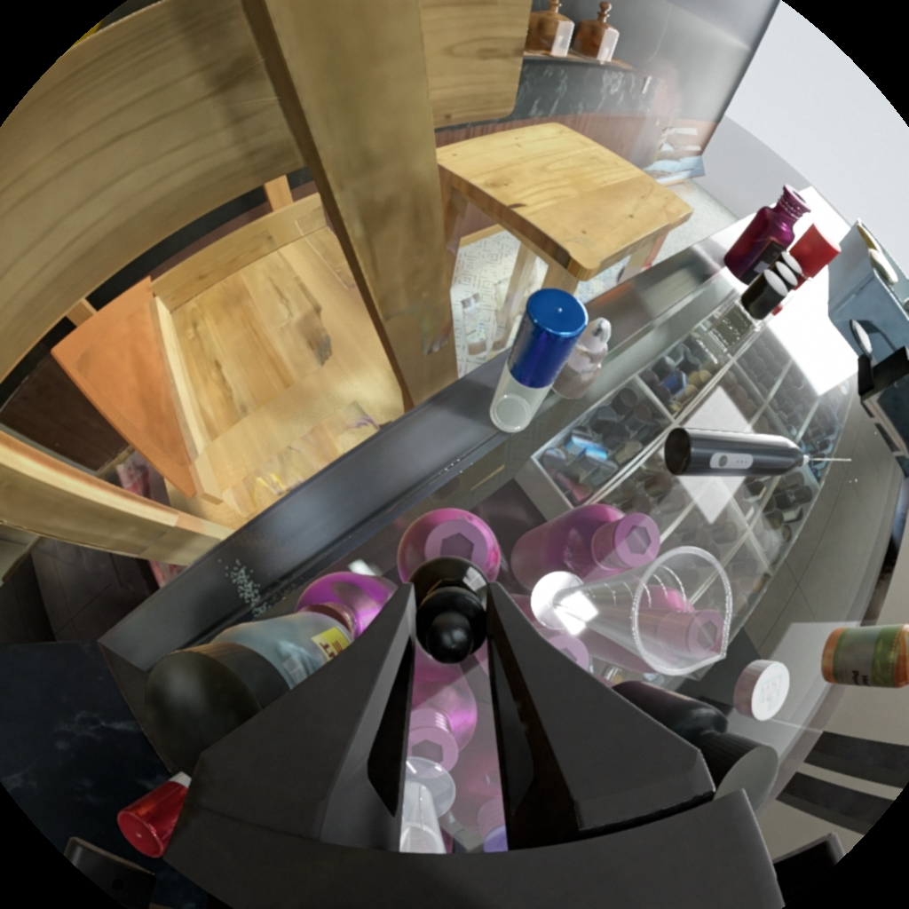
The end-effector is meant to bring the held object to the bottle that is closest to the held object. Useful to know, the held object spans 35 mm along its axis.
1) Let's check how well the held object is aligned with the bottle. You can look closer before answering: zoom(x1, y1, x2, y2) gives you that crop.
zoom(400, 570, 520, 690)
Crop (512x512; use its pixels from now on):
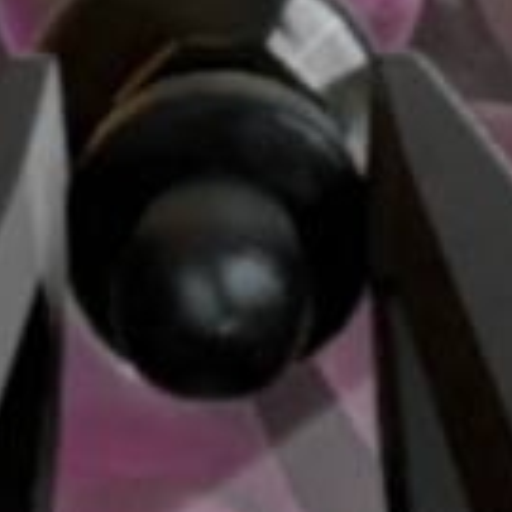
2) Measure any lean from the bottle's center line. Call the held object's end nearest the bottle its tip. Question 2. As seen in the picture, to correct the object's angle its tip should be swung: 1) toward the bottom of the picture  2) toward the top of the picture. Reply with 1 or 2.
1
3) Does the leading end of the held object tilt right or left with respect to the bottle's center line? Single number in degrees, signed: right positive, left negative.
4
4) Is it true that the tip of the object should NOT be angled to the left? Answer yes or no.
no
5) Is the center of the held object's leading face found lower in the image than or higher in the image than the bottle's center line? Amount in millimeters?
5 mm lower
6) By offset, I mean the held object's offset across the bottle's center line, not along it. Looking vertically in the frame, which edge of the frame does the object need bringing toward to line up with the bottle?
The top edge
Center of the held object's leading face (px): x=218, y=210
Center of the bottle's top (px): x=221, y=145
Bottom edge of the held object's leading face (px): x=218, y=347
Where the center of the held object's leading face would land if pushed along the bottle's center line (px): x=217, y=208
